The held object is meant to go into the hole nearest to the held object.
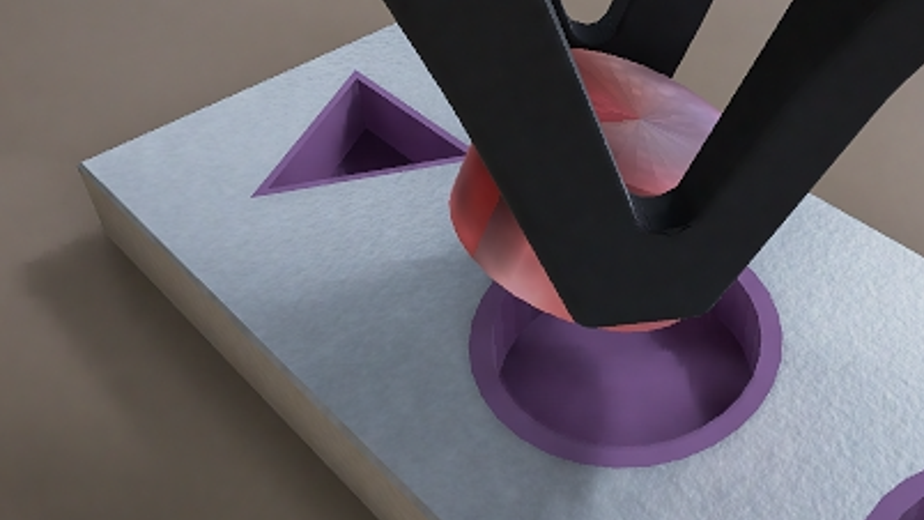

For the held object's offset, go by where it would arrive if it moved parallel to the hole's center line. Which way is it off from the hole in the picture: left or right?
Left
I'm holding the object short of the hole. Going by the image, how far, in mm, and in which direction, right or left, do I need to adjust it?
5.7 mm, right
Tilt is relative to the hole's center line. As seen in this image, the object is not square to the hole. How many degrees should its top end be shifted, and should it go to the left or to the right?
22.2 degrees, to the left
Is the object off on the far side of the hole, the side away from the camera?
Yes
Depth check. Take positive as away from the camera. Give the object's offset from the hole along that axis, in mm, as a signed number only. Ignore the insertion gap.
+4.5
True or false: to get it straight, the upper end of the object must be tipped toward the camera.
True
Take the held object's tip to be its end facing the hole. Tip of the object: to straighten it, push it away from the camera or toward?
Away
